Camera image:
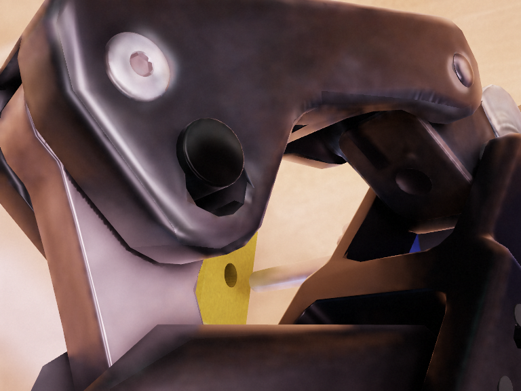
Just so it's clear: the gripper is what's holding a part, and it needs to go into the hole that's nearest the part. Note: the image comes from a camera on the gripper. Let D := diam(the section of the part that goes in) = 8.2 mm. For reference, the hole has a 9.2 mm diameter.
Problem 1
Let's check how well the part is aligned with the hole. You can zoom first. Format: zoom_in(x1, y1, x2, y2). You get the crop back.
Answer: zoom_in(190, 220, 360, 390)
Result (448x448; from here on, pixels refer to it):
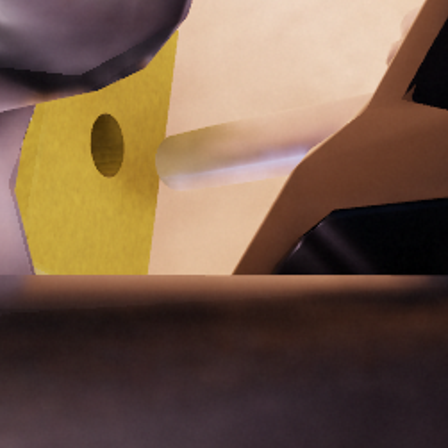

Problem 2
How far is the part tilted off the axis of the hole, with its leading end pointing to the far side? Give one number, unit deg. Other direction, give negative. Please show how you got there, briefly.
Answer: If it were straight, the part would be seen about 62° from end-on
It's seen about 38° from end-on
Its back end leans 62 - 38 = 24° to the near side, so its leading end points to the far side
Answer: 24

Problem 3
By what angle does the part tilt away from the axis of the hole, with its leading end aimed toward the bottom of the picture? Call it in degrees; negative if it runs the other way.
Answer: 4
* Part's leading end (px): (177, 162)
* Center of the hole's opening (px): (107, 145)
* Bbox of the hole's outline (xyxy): [90, 113, 124, 177]
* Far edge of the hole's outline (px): (124, 144)
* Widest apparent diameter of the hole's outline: 65 px
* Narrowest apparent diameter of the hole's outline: 34 px
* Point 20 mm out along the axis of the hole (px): (235, 136)
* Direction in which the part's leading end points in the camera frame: [-0.61, 0.23, 0.76]
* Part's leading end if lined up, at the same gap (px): (176, 140)
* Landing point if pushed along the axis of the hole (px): (108, 167)
